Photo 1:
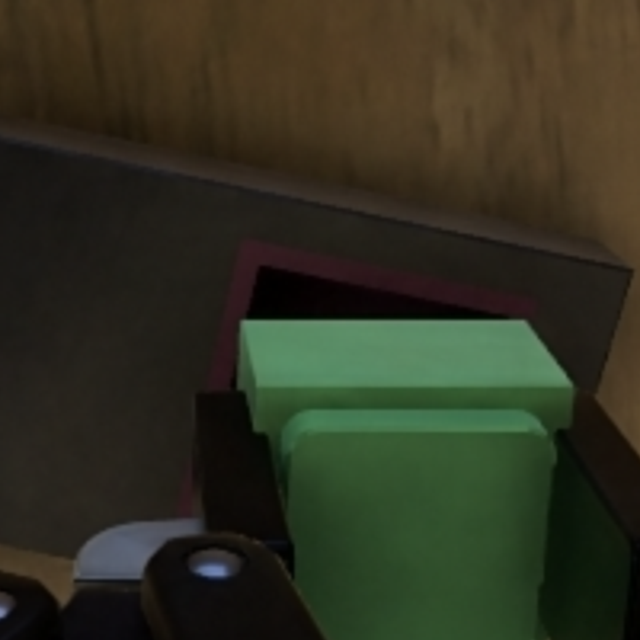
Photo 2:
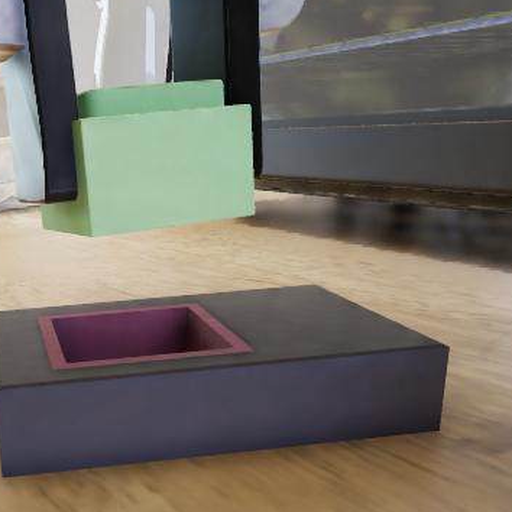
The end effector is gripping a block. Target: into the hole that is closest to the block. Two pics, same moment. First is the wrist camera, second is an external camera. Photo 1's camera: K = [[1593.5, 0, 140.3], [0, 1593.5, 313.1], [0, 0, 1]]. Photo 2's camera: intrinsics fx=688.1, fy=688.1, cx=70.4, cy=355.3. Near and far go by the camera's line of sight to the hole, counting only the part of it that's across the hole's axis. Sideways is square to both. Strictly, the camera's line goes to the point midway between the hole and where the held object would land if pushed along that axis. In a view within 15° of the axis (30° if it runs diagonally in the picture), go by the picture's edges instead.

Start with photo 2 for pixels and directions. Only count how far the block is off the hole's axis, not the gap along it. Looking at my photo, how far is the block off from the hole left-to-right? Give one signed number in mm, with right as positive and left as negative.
+2 mm
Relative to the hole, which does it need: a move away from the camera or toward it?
away
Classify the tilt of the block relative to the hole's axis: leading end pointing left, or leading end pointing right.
Right
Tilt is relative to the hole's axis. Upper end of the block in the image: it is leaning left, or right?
left
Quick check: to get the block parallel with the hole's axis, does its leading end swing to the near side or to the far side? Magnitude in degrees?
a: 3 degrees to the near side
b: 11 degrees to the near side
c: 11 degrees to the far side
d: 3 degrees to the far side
d
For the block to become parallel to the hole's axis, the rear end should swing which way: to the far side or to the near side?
Near side
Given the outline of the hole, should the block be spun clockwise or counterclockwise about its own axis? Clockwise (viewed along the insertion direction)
Clockwise
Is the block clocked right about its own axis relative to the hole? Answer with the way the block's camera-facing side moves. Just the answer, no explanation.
Yes
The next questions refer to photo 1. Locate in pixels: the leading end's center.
(374, 449)
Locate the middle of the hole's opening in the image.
(353, 410)
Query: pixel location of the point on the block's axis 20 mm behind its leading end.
(407, 531)
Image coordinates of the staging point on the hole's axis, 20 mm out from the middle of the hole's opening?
(376, 466)
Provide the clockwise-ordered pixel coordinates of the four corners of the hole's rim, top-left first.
(258, 264), (510, 316), (444, 549), (202, 501)
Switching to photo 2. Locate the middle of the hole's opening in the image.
(134, 331)
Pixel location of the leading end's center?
(141, 222)
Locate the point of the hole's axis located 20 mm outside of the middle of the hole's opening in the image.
(131, 236)
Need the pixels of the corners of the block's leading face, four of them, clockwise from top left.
(42, 229), (177, 211), (256, 215), (92, 238)
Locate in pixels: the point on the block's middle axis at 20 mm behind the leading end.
(132, 115)
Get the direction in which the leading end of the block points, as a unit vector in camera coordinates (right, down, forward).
[0.10, 0.96, 0.26]
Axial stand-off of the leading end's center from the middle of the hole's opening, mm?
23 mm
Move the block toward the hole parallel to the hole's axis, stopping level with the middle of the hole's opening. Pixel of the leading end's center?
(143, 335)
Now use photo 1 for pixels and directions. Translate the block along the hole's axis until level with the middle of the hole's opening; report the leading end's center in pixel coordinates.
(348, 386)
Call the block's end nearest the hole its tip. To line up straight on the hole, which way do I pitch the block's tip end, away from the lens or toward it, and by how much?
Away from the lens, 4°
